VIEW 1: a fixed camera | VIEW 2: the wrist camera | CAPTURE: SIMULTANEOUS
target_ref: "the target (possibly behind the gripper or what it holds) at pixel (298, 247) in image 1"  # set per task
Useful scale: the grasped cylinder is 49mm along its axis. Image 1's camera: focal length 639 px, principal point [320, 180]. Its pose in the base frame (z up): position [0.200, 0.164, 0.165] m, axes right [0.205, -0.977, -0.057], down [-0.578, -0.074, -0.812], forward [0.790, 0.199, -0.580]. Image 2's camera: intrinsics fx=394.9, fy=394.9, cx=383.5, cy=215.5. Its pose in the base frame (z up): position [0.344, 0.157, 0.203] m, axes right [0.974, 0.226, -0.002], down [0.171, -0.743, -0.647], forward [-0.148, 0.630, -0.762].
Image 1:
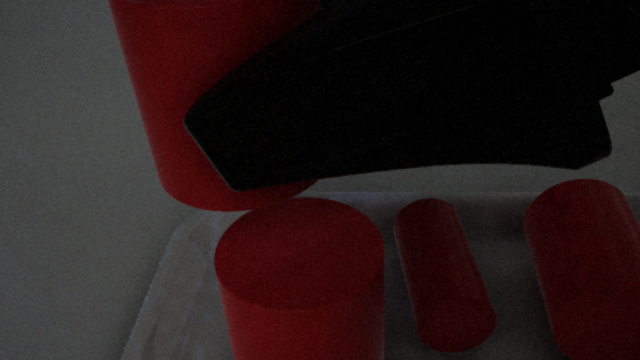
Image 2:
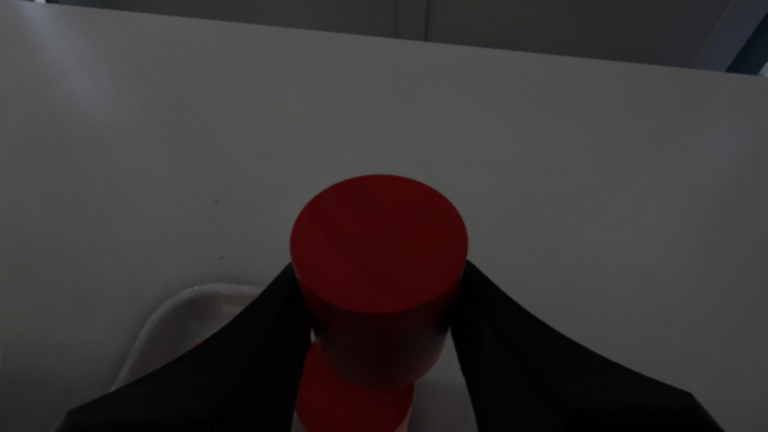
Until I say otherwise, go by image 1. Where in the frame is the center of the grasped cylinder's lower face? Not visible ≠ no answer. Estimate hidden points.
[246, 157]

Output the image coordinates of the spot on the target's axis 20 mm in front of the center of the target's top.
[292, 186]

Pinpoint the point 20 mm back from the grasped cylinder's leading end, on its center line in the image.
[233, 88]

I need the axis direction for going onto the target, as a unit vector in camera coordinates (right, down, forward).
[0.06, 0.81, 0.58]

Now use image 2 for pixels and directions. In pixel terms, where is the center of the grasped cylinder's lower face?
[381, 323]

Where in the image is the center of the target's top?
[353, 380]

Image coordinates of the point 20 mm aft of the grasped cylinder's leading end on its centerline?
[380, 292]

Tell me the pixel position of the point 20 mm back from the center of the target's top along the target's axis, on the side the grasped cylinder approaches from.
[349, 360]

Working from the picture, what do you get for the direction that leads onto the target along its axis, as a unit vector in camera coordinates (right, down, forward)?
[0.00, 0.65, 0.76]

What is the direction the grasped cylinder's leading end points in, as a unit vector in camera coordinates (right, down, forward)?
[0.01, 0.67, 0.74]

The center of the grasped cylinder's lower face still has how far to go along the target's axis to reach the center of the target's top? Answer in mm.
22 mm

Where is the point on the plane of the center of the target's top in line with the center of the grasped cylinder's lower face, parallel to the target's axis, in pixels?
[381, 348]

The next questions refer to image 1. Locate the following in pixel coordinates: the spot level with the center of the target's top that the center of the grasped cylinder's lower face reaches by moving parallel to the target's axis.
[256, 225]

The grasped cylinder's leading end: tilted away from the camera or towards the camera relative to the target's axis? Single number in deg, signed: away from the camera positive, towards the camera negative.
0

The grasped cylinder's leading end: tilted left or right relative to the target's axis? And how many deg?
2 degrees right

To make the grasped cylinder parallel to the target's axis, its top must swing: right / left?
Right

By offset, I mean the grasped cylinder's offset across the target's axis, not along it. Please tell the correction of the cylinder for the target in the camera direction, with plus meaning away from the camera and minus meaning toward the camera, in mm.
-12 mm

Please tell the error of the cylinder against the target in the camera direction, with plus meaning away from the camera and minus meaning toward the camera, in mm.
+12 mm
